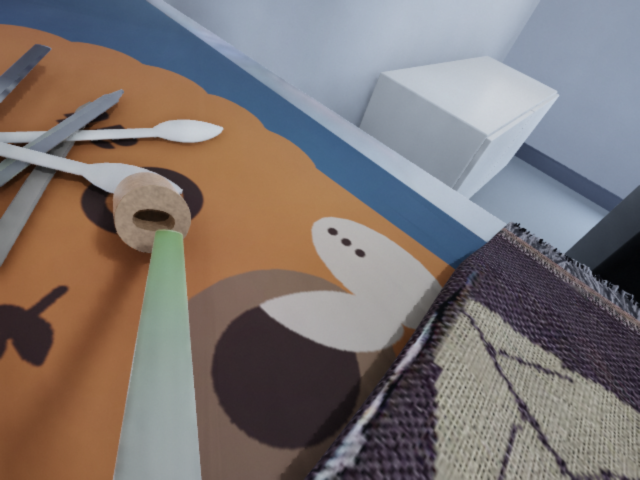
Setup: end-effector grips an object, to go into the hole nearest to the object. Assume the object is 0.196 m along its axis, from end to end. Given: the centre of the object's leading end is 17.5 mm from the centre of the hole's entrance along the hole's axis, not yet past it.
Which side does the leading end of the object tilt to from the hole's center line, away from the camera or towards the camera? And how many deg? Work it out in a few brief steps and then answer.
Leading end at (169, 233)
50 mm back along its center line: (168, 298)
If it were straight, that would be at (201, 299)
The difference has a component of 12.8 px towards the camera
At about 4.11 px/mm, that's 12.8 / 4.11 = 3.1 mm
Its back end leans asin(3.1 / 50) = 4° that way, so its leading end points away from the camera
Answer: Away, 4°
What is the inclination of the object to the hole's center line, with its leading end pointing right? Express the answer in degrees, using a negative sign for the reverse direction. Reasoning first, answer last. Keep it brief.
Leading end at (169, 233)
50 mm back along its center line: (168, 298)
If it were straight, that would be at (201, 299)
The difference has a component of 29.3 px left
At about 5.05 px/mm, that's 29.3 / 5.05 = 5.8 mm
Its back end leans asin(5.8 / 50) = 7° that way, so its leading end points right
Answer: 7
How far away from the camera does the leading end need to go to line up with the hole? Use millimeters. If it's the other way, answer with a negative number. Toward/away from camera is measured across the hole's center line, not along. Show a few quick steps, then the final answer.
Leading end at (169, 233), hole at (154, 220)
Gap along the axis ≈ 17.5 mm
Pushed straight in, it lands at (162, 219)
Its miss has a component of 2.1 px away from the camera
Scale that way ≈ 2.65 px/mm
Offset = 2.1 / 2.65 = 0.8 mm
Answer: -0.8
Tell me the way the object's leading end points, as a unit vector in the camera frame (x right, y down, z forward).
[-0.37, -0.29, 0.88]
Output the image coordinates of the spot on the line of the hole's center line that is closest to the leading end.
(159, 234)
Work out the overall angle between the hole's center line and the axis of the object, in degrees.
8°
